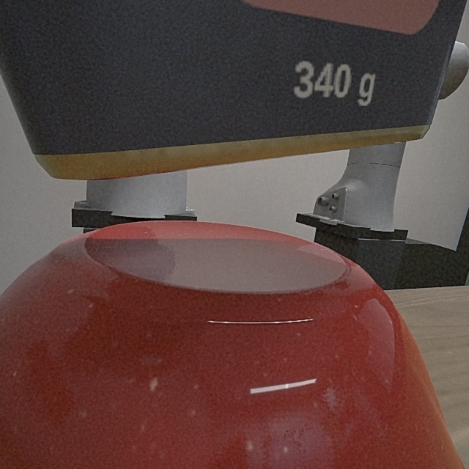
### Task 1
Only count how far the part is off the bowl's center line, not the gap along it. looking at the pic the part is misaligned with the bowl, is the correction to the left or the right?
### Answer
to the left
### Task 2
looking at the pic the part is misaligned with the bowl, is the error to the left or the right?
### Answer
to the right
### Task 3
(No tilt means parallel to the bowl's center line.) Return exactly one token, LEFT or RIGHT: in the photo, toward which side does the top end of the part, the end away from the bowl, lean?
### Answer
LEFT
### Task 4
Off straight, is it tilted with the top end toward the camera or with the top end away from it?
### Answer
Top toward
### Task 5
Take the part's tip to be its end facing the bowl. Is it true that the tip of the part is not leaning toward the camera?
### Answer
Yes
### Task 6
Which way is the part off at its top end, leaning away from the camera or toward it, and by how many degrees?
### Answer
Toward the camera, 14°
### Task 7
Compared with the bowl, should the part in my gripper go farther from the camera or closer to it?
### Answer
It should go farther from the camera.
